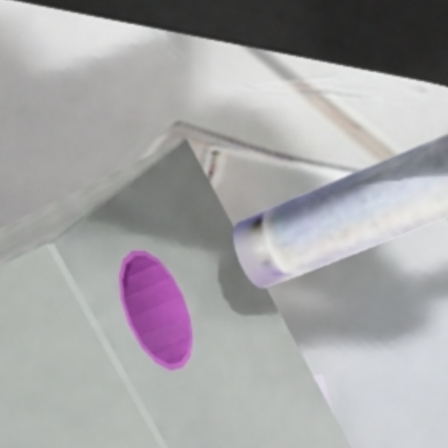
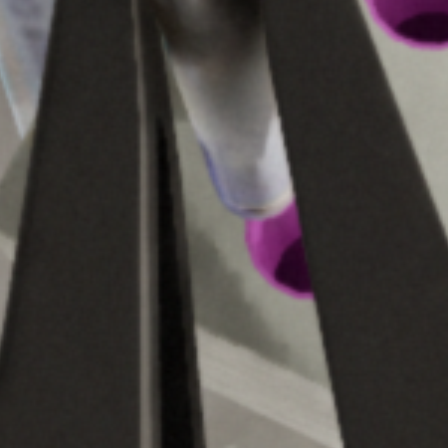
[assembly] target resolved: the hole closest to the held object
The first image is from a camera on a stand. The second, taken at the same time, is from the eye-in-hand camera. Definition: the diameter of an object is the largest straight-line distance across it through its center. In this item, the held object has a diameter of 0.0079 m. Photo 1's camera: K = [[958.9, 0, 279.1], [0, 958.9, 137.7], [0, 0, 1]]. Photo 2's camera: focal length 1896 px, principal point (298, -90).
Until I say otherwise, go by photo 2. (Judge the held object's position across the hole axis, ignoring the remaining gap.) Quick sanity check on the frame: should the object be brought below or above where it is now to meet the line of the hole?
Below
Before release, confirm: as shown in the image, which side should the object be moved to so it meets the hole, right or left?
Right
